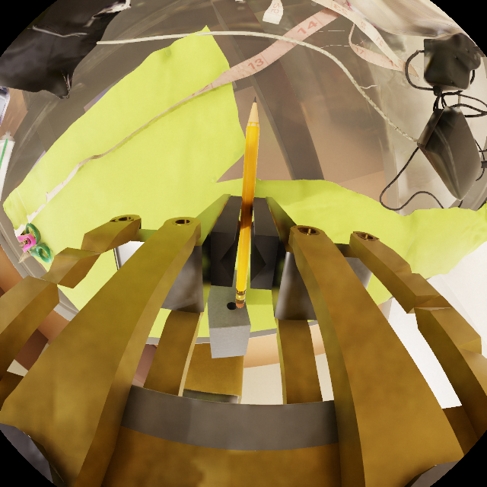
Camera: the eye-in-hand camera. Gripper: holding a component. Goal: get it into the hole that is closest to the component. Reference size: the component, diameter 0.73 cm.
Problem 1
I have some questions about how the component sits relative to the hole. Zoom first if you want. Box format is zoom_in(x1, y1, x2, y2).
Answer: zoom_in(190, 240, 290, 340)
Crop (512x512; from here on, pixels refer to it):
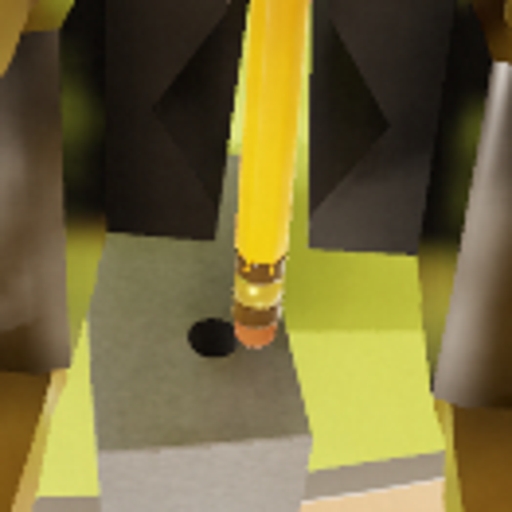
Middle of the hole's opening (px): (213,337)
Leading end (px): (254,338)
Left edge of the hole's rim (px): (187,335)
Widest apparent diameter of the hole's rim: 53 px
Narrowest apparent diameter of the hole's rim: 40 px
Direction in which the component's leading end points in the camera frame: [-0.06, 0.90, 0.44]
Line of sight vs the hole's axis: 39.9°
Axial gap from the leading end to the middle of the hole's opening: 3.0 mm
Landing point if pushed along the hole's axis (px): (253,350)

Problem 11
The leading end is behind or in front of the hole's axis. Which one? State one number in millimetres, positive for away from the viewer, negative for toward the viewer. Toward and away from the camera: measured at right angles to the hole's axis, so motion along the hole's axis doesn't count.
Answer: -2.1

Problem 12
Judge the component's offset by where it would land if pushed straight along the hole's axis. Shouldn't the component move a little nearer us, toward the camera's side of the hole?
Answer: No

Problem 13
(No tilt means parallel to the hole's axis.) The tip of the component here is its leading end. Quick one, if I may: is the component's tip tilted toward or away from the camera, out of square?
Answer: Toward

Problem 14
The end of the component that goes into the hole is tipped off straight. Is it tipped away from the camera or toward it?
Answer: toward

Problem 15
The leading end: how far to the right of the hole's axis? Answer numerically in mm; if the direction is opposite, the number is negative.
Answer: 6.3

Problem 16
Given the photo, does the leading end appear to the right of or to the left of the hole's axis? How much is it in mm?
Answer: Right, 6.3 mm

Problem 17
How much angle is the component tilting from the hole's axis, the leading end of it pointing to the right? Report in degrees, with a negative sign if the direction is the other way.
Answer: 0.6
